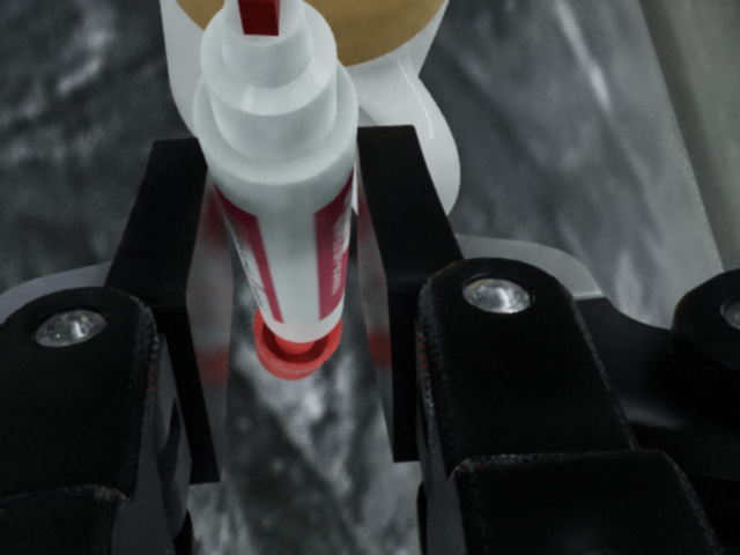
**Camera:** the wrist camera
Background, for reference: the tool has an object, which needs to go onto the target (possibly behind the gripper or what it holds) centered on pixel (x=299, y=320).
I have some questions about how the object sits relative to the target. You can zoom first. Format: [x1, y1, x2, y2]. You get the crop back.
[240, 250, 380, 390]
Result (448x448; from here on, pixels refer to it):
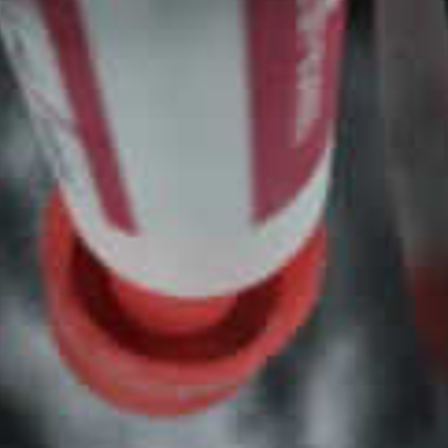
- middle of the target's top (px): [190, 228]
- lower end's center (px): [196, 169]
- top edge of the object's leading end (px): [198, 41]
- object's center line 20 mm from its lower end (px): [186, 93]
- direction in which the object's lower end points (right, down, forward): [-0.05, 0.24, 0.97]

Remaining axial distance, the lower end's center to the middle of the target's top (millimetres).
Can't tell exactly when looking along the axis: about 0 to 11 mm. A side view would settle it.
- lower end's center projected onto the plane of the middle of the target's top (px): [194, 176]

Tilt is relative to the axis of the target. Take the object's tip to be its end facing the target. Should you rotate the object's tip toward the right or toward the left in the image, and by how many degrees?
Toward the left, 6°

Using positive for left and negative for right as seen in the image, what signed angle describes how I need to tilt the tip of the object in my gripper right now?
6°

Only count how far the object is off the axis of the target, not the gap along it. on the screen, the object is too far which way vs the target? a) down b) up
b
